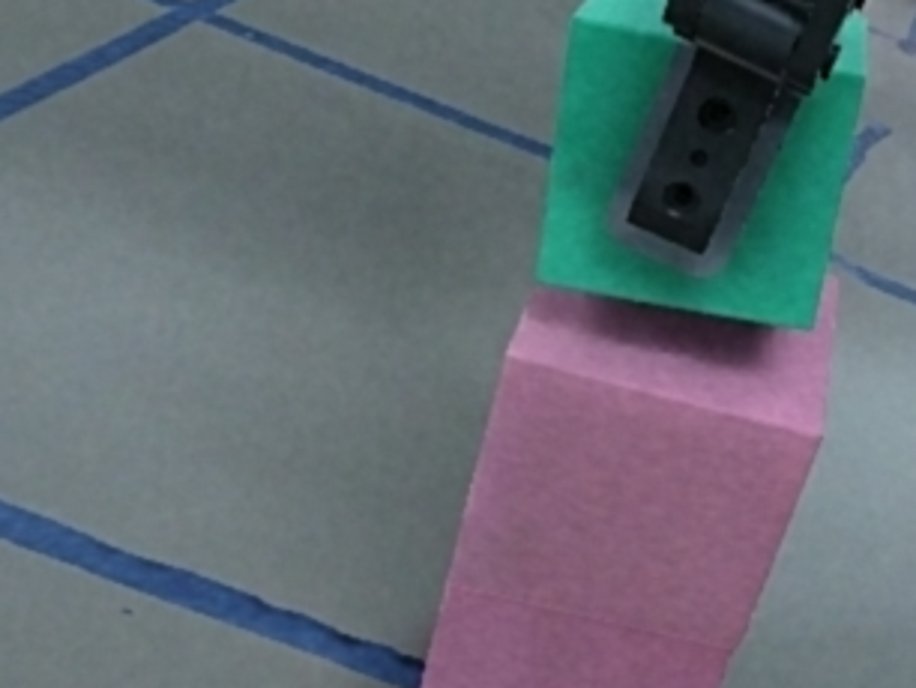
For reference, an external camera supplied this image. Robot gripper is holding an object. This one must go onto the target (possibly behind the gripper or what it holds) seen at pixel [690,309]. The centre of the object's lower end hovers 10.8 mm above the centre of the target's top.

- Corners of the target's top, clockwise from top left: (571, 197), (840, 275), (825, 437), (503, 352)
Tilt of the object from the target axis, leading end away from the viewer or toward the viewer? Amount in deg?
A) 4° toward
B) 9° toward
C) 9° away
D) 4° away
B
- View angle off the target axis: 56°
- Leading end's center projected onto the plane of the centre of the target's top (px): (676, 304)
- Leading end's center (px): (690, 260)
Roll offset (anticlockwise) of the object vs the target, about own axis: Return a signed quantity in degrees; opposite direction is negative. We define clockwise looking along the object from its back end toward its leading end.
-1
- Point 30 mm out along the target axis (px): (731, 183)
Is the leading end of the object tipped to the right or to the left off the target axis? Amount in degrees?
7° right
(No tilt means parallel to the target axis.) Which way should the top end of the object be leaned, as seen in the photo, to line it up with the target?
Right
